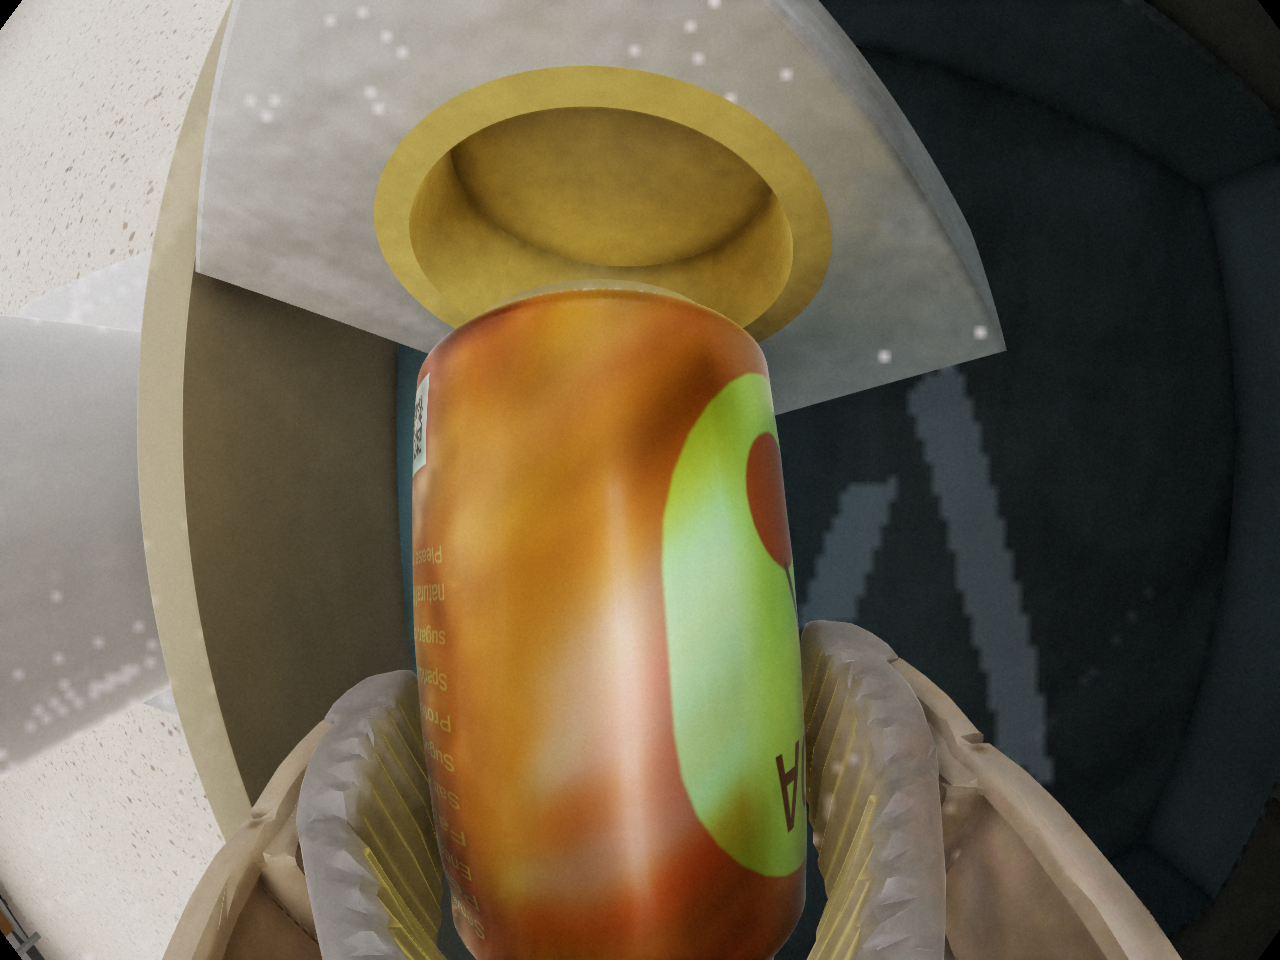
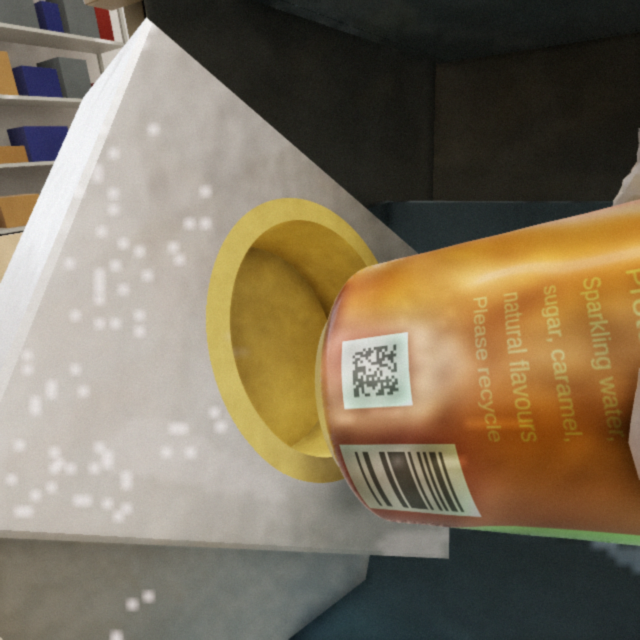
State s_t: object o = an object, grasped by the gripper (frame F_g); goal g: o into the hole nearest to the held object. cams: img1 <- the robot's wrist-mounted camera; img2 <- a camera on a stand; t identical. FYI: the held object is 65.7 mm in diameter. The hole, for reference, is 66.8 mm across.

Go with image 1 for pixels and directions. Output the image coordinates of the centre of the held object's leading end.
[591, 346]
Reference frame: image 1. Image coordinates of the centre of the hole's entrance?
[597, 264]
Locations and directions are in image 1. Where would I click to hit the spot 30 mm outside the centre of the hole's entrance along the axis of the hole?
[578, 421]
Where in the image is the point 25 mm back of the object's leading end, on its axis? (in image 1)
[596, 470]
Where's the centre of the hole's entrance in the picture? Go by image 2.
[326, 334]
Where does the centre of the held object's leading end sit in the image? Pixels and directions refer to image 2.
[363, 389]
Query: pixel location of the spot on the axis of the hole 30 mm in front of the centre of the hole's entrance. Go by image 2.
[419, 315]
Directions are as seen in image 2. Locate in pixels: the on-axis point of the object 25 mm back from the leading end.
[452, 382]
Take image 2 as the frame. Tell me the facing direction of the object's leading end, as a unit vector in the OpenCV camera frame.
[-0.83, 0.15, 0.54]
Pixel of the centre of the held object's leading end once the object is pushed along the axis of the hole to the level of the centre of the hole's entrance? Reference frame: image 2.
[344, 391]
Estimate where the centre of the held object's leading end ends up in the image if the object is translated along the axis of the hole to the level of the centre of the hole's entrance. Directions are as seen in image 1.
[594, 317]
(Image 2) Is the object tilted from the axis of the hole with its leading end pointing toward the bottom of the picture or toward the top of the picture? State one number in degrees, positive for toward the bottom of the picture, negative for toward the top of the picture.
-1
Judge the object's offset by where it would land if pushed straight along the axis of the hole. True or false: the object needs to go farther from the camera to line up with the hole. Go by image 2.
False
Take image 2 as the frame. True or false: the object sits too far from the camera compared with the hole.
True
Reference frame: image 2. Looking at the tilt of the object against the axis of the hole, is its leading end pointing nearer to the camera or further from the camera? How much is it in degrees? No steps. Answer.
8° nearer
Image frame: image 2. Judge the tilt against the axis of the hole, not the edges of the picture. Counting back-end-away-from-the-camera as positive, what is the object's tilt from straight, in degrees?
8 degrees
